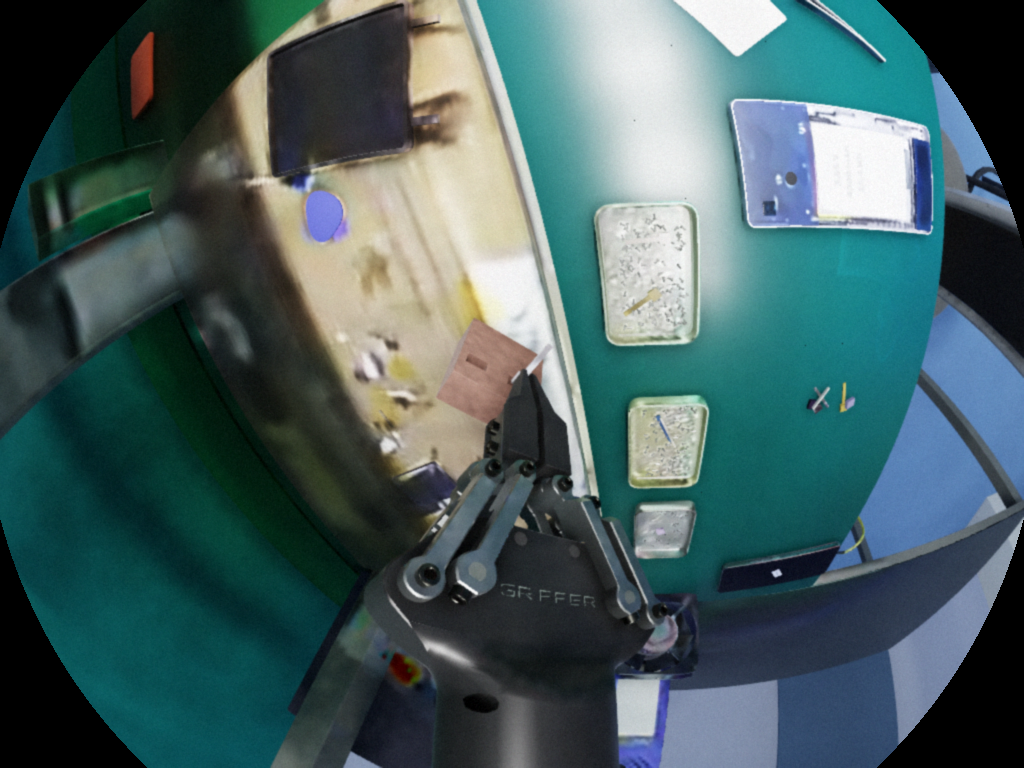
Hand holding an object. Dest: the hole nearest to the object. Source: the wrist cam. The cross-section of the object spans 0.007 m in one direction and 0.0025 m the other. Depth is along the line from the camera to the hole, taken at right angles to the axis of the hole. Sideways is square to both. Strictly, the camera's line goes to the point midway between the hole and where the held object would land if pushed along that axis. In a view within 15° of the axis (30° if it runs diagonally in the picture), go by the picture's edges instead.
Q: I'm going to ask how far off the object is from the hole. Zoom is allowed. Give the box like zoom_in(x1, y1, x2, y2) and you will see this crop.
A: zoom_in(470, 330, 570, 430)
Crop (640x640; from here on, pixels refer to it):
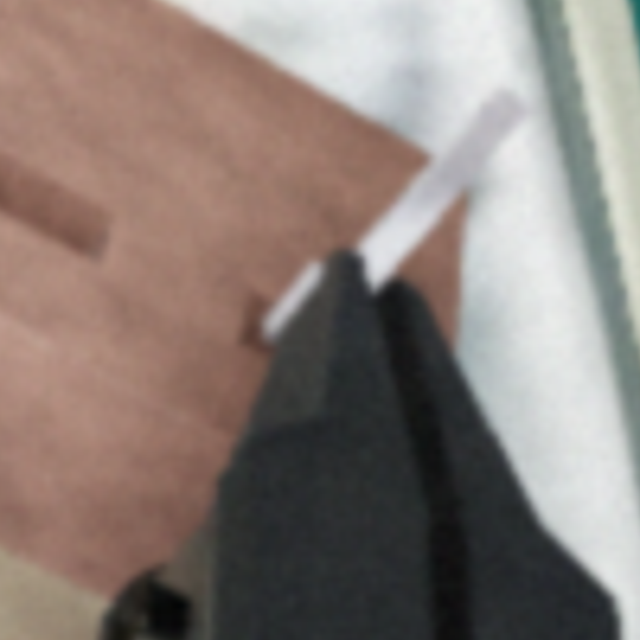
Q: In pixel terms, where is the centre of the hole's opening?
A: [303, 348]
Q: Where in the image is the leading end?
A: [303, 347]
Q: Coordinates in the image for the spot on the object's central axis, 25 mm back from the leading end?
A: [492, 130]
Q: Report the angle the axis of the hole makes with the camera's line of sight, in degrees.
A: 55°
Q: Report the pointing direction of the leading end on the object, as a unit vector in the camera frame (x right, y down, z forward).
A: [-0.54, 0.63, 0.56]
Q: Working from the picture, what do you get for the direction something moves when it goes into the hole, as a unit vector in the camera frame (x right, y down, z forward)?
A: [-0.52, 0.62, 0.58]
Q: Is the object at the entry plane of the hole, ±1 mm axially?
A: No
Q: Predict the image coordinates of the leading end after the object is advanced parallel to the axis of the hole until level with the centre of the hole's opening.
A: [278, 377]
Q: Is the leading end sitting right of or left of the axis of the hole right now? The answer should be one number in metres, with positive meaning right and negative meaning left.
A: 0.0000
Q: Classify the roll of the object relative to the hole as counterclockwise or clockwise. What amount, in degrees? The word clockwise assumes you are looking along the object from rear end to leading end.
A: Hard to tell from this view: probably between 0° and 30° counterclockwise. A closer look or another angle would help.
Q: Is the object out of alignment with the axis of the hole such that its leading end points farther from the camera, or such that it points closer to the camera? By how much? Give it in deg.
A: Closer, 2°
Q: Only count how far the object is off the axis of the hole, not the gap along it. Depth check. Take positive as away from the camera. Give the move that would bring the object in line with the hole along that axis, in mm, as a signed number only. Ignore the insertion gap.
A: +5.4
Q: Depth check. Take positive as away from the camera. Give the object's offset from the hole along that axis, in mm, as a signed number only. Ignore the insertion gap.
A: -5.4
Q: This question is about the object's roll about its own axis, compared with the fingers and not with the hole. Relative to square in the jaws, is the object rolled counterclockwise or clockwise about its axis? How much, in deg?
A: Can't tell exactly from this view: probably between 13° clockwise and 17° counterclockwise. I'd look again from closer, or from another side.
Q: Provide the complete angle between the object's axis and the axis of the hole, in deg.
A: 2°
